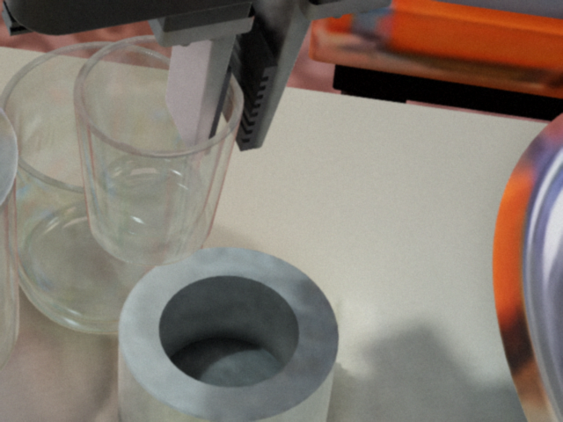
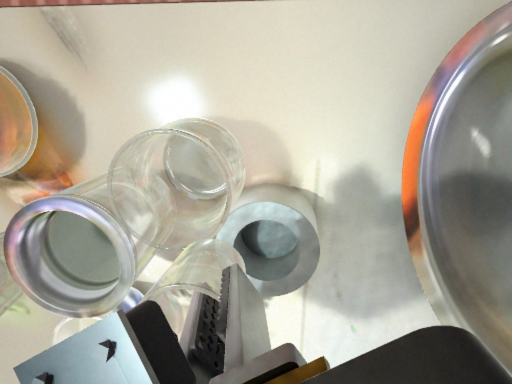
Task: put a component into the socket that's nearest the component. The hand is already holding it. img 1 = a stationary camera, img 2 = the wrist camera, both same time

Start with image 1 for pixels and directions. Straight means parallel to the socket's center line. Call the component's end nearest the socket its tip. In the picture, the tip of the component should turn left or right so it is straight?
right
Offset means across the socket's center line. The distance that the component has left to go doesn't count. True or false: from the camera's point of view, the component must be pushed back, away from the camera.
False
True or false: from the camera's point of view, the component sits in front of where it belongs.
False
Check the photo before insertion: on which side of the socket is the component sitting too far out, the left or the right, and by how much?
The left, 26.7 mm
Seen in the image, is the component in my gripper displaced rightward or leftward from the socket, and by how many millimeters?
Leftward, 26.7 mm
